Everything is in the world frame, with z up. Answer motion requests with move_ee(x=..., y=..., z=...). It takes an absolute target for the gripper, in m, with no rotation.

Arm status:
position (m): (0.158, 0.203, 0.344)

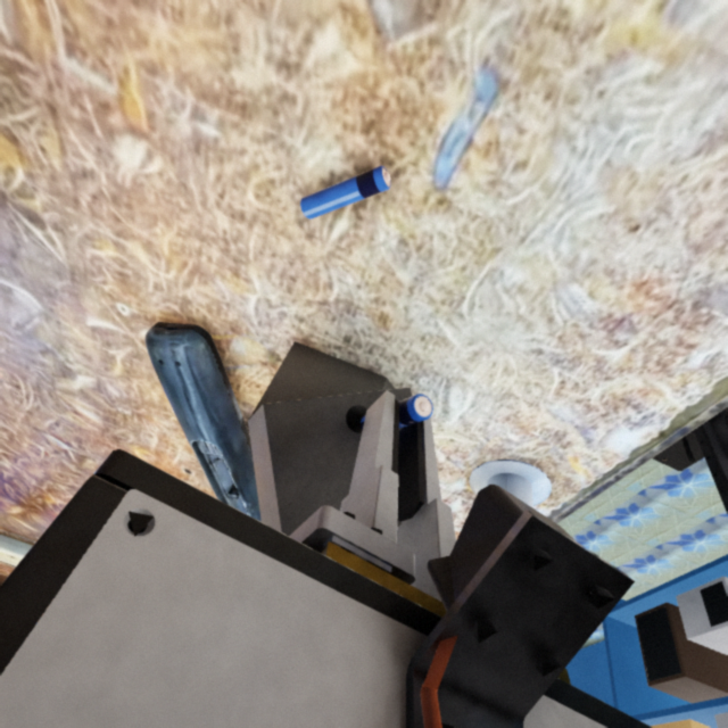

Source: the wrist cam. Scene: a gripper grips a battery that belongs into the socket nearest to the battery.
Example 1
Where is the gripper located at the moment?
(0.158, 0.203, 0.344)

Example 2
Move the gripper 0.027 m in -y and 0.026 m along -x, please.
move_ee(x=0.132, y=0.176, z=0.344)
